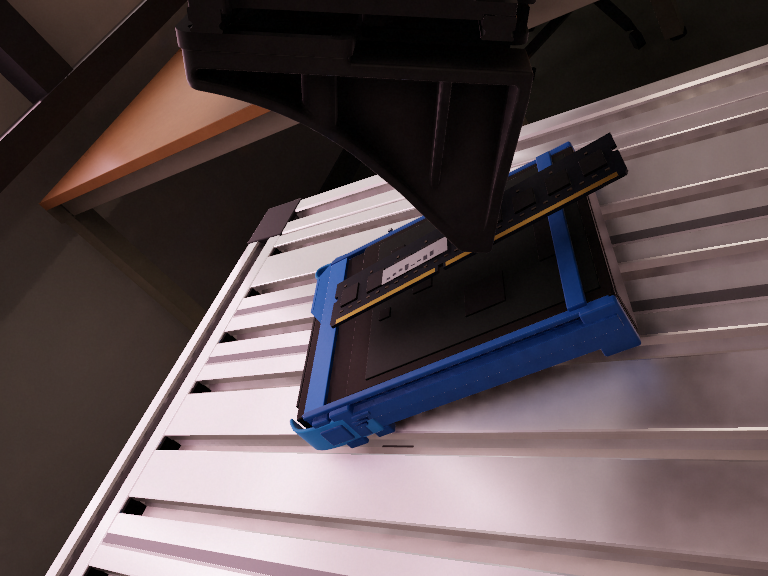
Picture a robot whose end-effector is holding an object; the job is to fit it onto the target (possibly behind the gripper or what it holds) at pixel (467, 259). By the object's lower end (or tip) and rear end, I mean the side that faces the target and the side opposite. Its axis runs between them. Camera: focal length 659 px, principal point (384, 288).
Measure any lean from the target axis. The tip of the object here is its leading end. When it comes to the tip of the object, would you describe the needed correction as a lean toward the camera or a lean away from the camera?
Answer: Away
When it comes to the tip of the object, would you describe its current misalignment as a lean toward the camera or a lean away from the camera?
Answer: Toward
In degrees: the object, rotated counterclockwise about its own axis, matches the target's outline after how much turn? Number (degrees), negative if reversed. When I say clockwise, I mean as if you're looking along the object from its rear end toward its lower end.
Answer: -2.0
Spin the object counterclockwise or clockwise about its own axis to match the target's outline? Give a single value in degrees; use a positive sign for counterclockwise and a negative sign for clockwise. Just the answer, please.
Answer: -2.0
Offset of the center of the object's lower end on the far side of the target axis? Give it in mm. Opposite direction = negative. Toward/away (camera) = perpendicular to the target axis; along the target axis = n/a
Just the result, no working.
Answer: -15.0
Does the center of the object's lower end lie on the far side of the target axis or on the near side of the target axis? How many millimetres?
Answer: 15.0 mm to the near side
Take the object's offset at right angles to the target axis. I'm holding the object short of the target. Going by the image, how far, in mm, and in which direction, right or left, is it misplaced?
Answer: 4.0 mm, right
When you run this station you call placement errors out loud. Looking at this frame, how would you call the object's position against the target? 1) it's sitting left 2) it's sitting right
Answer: 2
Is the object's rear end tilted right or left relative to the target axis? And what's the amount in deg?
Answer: 1.4° left
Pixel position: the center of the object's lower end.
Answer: (464, 239)
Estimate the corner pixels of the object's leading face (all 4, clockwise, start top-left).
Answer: (340, 287), (612, 137), (631, 175), (332, 331)
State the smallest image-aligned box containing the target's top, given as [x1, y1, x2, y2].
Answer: [361, 144, 602, 388]
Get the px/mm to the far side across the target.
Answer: 1.3
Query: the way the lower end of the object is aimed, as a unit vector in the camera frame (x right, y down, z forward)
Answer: [0.59, 0.65, 0.48]
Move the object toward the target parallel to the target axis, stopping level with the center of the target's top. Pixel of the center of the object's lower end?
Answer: (487, 270)
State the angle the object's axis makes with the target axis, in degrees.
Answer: 3.6
